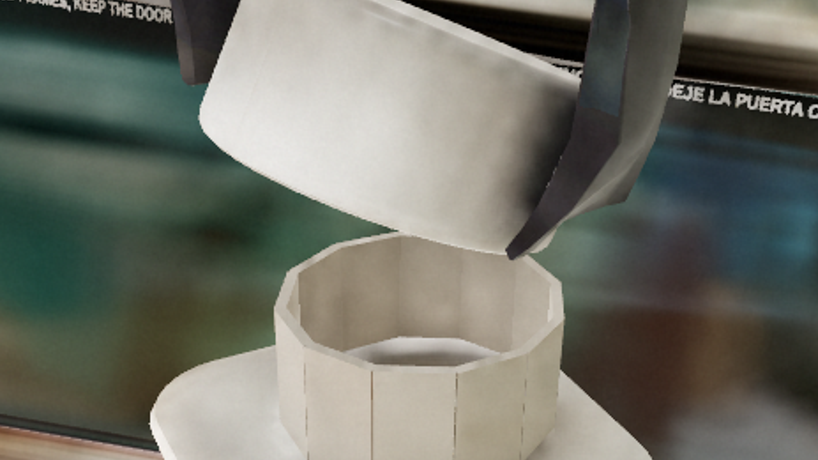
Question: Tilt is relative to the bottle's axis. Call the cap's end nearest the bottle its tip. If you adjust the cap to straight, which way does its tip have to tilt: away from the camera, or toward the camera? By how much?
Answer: Away from the camera, 13 degrees
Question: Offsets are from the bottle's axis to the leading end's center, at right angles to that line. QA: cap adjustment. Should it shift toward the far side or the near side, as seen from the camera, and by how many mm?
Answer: Far side, 3.9 mm
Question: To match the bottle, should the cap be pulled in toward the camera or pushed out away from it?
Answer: Pushed out
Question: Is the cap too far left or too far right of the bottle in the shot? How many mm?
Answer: Left, 5.4 mm
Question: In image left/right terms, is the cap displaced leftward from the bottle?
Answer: Yes
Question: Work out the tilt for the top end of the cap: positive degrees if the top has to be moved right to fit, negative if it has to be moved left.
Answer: -19°
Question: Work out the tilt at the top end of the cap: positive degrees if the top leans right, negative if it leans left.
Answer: +19°
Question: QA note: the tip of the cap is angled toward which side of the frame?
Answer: Left
